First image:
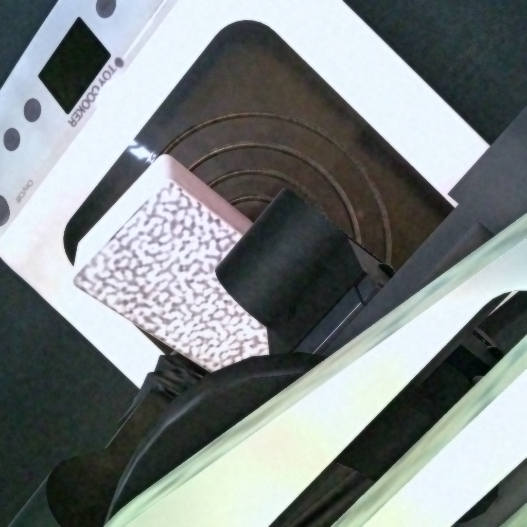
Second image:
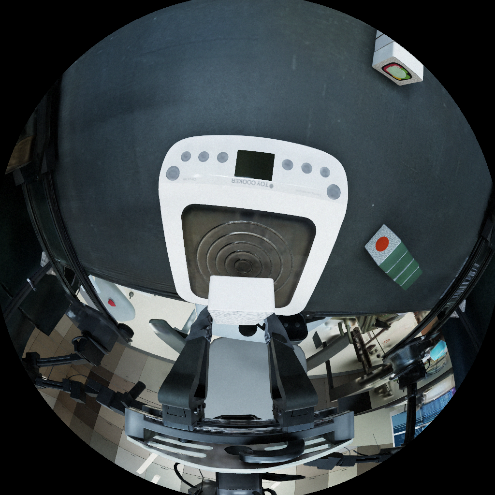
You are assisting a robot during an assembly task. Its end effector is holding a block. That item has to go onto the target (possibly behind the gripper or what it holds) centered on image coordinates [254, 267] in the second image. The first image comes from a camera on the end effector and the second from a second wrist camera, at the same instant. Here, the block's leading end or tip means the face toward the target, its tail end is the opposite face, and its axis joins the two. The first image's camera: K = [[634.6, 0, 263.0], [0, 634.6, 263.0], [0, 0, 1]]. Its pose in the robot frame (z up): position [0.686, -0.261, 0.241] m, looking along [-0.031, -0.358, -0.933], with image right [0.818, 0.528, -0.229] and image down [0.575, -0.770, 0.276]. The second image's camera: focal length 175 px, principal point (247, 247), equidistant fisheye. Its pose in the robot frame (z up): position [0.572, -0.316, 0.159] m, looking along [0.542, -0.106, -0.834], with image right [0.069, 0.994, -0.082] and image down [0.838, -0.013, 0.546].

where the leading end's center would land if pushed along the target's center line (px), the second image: (243, 263)
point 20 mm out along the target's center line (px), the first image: (258, 240)
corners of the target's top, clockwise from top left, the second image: (178, 183), (348, 206), (300, 317), (192, 303)
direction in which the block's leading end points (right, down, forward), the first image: [-0.18, -0.46, 0.87]
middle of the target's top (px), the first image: (272, 226)
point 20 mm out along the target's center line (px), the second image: (252, 282)

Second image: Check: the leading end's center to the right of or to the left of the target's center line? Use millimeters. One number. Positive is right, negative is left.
-10.5

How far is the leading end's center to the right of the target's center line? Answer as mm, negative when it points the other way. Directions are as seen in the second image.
-10.5

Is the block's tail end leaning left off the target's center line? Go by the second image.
no

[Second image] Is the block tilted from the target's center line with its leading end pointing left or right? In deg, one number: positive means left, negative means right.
+7

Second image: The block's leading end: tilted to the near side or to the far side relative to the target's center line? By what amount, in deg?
25° to the near side

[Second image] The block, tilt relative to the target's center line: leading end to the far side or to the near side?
near side
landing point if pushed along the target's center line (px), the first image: (246, 241)
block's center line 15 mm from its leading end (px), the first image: (221, 296)

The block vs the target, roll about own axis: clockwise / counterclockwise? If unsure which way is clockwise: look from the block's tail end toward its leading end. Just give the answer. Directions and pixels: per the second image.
clockwise

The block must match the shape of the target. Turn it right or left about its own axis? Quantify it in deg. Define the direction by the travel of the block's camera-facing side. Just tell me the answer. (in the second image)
2° left
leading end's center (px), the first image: (215, 270)

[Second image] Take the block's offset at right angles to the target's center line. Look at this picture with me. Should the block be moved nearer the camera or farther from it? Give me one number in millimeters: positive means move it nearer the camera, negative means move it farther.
-2.9 mm

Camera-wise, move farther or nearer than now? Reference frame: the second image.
Farther
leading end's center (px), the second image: (238, 292)
